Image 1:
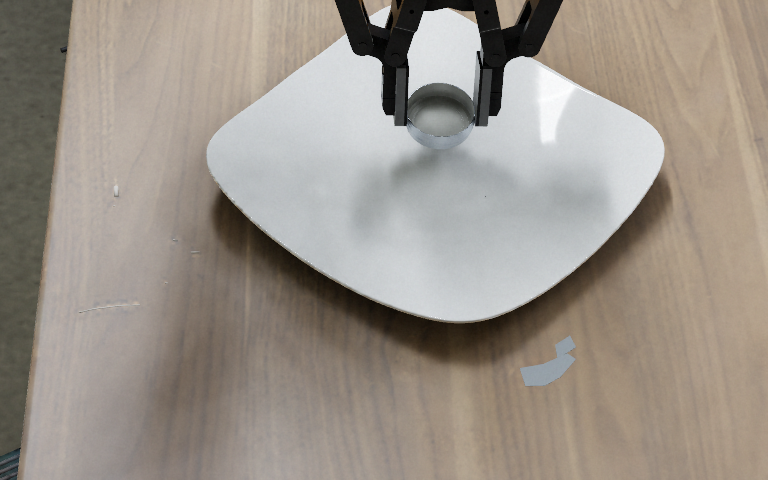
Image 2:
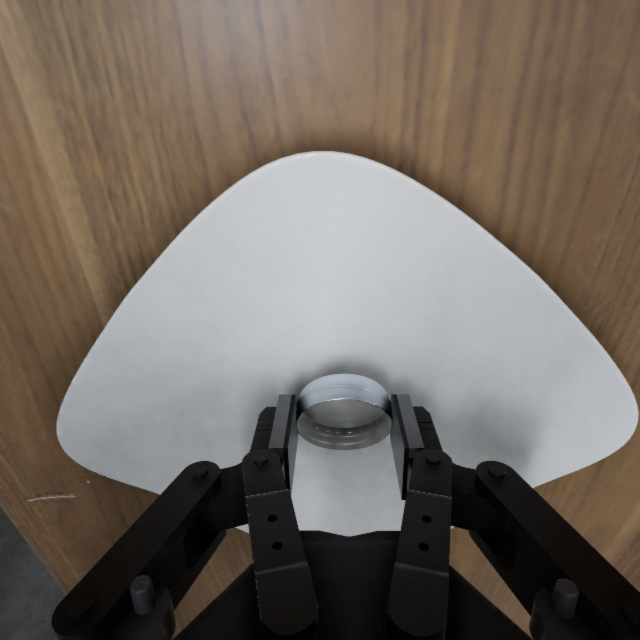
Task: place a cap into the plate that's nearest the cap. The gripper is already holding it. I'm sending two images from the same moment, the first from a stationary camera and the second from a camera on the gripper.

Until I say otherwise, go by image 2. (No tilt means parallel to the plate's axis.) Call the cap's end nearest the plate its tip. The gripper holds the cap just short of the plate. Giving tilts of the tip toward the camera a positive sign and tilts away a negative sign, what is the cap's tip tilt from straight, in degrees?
+8.8°
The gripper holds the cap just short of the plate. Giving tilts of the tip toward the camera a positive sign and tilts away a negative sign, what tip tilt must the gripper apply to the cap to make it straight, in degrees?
-8.8°
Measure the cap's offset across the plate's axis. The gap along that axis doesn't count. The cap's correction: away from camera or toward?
Away from the camera.
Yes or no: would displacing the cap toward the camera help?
No
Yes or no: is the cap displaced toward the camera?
Yes
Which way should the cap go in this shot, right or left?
It should go left.
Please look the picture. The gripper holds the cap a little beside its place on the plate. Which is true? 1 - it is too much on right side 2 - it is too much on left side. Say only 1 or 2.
1
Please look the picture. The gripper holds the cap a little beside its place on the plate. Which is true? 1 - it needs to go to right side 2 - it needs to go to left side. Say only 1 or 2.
2
